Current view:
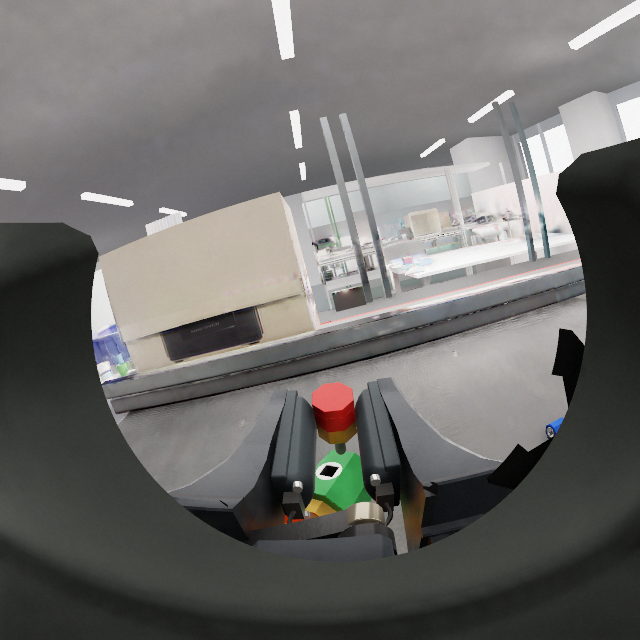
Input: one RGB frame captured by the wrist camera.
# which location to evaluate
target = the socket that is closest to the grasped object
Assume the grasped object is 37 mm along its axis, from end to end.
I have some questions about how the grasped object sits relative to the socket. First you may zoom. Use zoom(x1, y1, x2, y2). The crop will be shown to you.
zoom(310, 390, 420, 500)
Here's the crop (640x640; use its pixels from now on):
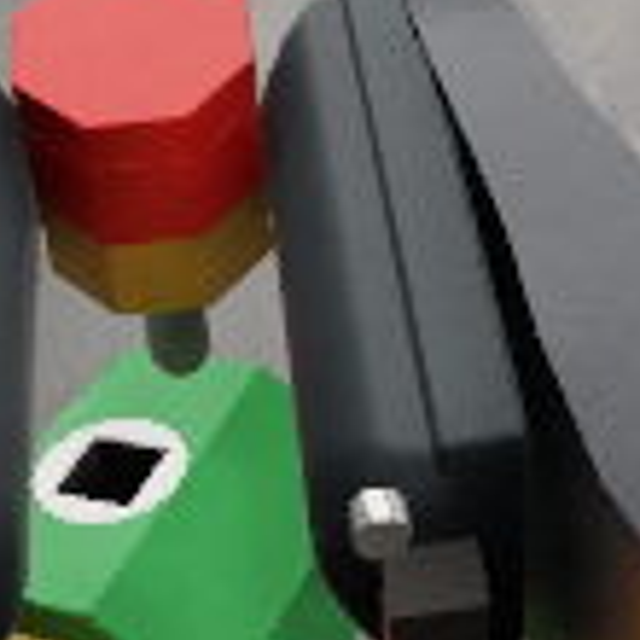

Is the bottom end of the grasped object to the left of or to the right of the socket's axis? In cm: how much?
0.81 cm right

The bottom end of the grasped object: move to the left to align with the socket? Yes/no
yes

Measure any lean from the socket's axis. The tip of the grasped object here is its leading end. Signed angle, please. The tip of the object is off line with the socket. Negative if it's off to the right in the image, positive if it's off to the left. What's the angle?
3°

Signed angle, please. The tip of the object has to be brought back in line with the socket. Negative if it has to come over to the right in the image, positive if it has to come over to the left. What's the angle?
-3°

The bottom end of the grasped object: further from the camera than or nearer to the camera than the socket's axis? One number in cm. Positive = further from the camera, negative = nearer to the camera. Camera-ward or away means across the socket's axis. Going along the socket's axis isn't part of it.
-0.13

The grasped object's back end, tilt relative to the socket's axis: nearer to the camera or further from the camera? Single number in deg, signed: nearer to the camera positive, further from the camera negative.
17

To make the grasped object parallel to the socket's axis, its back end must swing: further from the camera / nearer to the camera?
further

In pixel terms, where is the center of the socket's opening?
(110, 469)

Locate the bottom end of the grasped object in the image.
(181, 361)

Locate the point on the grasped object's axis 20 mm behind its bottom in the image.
(156, 201)

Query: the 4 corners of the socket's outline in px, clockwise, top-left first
(96, 438), (163, 450), (125, 502), (56, 488)

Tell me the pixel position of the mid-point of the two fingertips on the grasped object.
(144, 95)

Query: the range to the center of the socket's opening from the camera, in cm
16.0 cm

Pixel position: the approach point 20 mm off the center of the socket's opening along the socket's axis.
(51, 282)

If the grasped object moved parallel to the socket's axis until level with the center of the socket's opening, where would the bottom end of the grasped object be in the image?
(207, 451)
